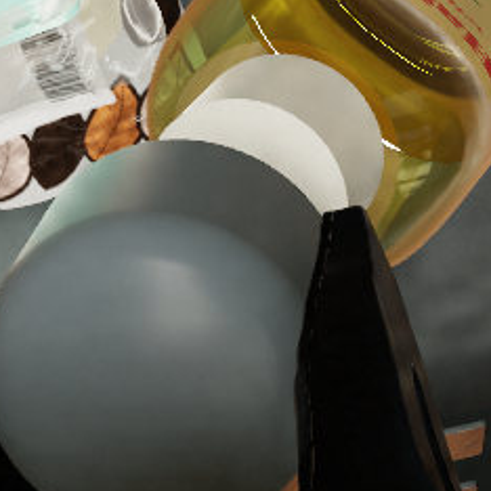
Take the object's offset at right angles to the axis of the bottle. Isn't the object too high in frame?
Yes
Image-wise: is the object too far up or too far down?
Too far up
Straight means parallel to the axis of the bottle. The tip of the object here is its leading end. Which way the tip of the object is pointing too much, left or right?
It points too much to the left.
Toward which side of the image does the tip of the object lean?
Left
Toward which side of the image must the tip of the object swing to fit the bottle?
Right
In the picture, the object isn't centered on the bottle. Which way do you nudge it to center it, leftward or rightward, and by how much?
Leftward, 3.7 mm
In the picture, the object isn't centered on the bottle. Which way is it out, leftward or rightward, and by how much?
Rightward, 3.7 mm
